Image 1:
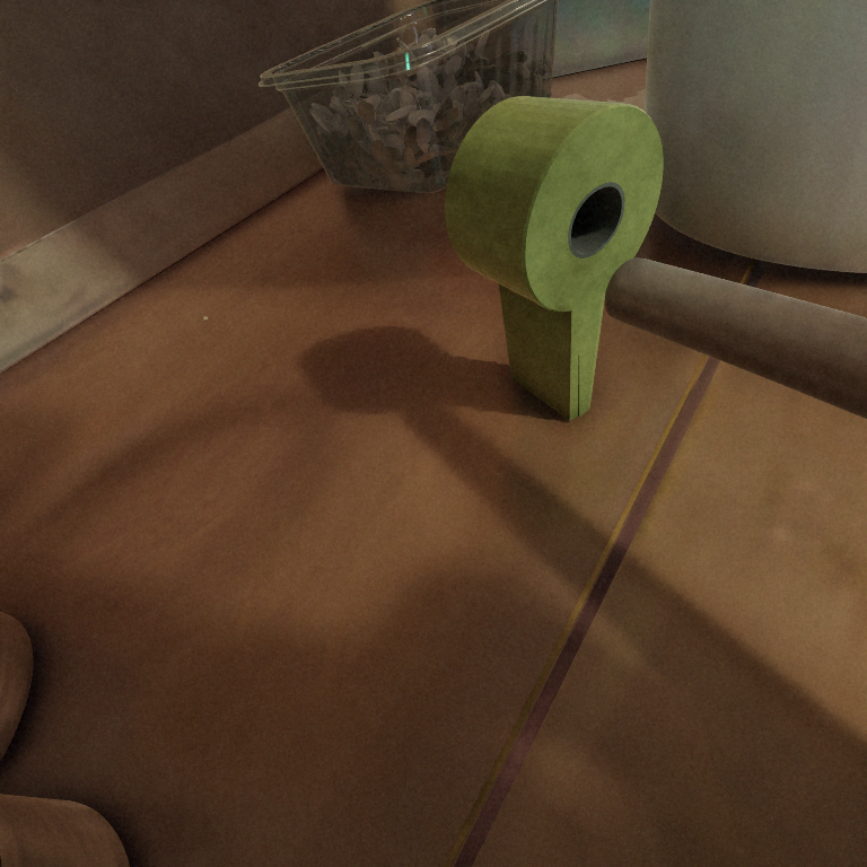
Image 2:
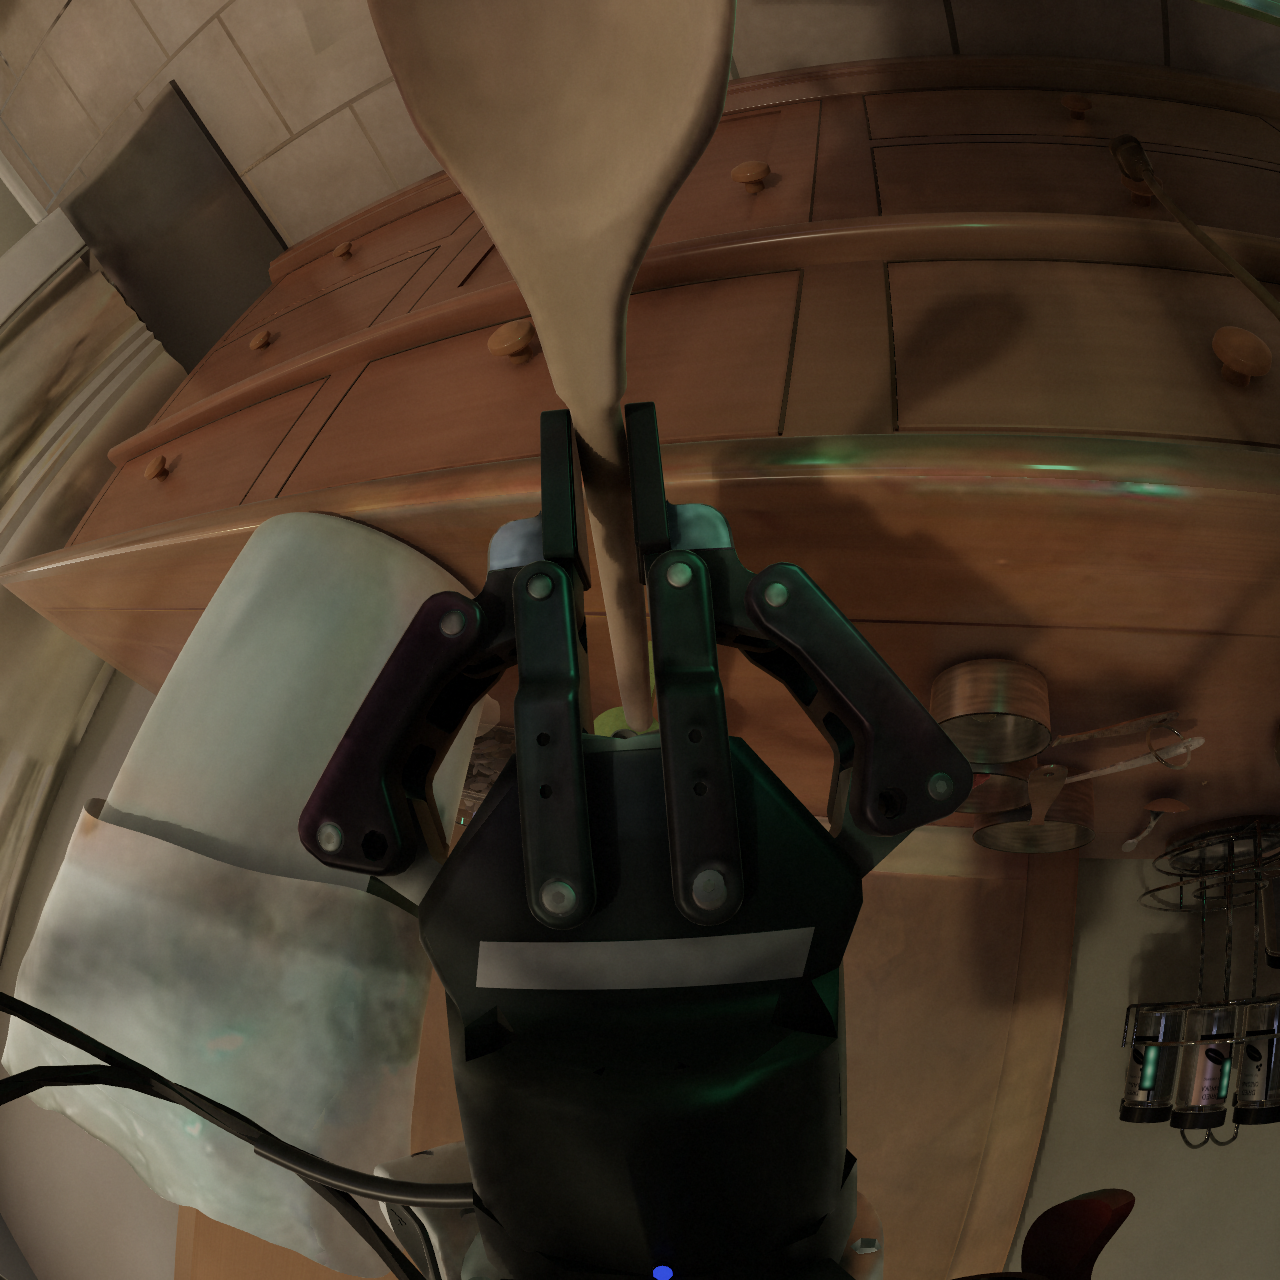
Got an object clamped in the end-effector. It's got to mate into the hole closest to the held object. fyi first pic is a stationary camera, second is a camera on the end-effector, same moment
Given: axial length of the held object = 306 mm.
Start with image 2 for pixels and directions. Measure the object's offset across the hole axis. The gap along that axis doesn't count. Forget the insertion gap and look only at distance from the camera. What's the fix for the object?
Move it toward the camera.
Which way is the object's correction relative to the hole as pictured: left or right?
Left
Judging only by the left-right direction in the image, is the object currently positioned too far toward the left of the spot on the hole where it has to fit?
No
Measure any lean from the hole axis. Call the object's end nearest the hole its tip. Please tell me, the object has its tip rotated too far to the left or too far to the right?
Too far to the right.
